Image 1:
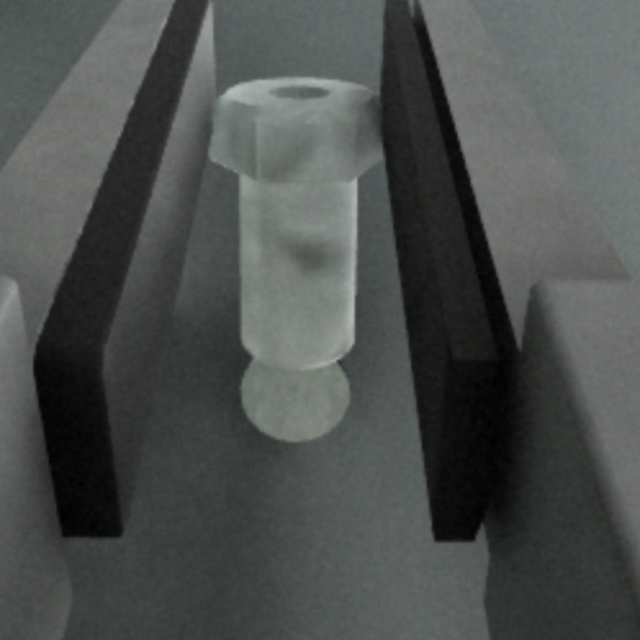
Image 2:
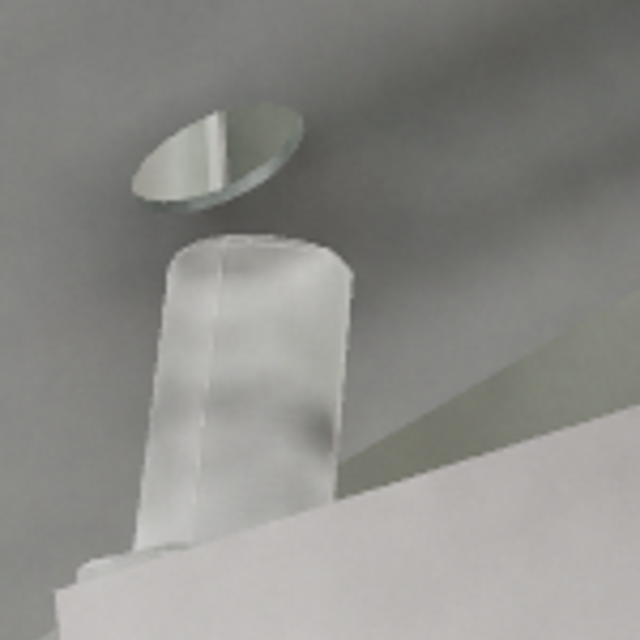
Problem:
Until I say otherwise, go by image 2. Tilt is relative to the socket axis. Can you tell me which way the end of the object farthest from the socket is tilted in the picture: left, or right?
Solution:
Left
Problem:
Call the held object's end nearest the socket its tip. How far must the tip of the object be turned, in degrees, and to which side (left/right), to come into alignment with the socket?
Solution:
29 degrees, left
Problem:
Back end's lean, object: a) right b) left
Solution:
b
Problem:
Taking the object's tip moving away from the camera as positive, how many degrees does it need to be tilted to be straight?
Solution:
4°
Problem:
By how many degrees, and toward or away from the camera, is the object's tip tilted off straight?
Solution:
4 degrees, toward the camera.
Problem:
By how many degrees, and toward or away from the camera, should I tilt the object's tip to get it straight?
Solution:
4 degrees, away from the camera.
